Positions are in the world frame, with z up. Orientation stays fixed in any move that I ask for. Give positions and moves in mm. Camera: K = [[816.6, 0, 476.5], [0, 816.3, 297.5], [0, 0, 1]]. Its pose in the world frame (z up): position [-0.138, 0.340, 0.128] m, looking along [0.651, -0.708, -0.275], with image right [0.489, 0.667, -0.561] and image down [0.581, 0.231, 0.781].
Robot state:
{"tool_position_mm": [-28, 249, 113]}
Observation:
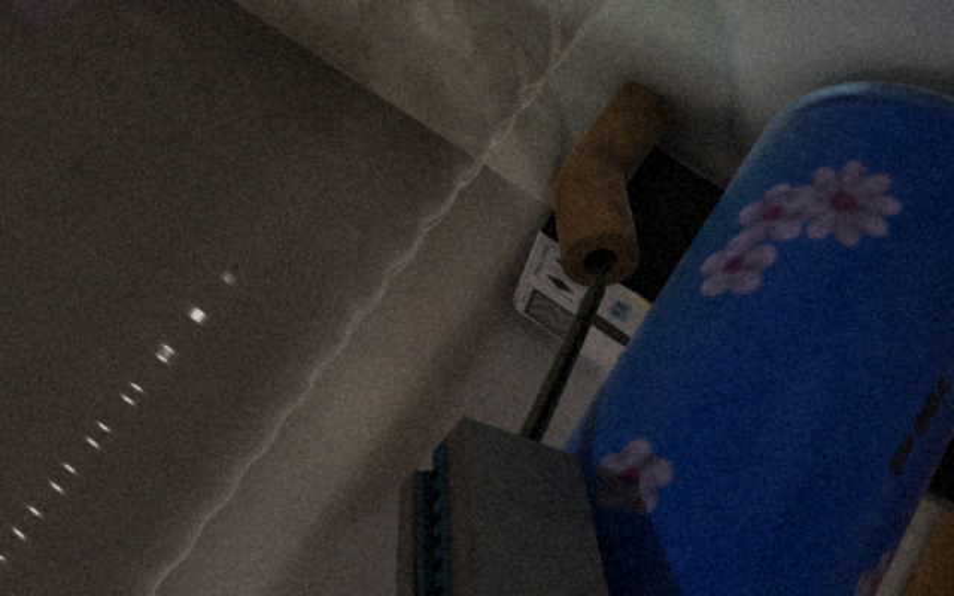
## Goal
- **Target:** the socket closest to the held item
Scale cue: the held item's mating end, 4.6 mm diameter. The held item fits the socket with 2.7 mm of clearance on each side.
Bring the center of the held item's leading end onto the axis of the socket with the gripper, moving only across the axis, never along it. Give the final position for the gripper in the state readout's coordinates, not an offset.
[-23, 247, 115]

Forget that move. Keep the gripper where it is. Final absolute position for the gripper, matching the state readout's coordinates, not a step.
[-28, 249, 113]
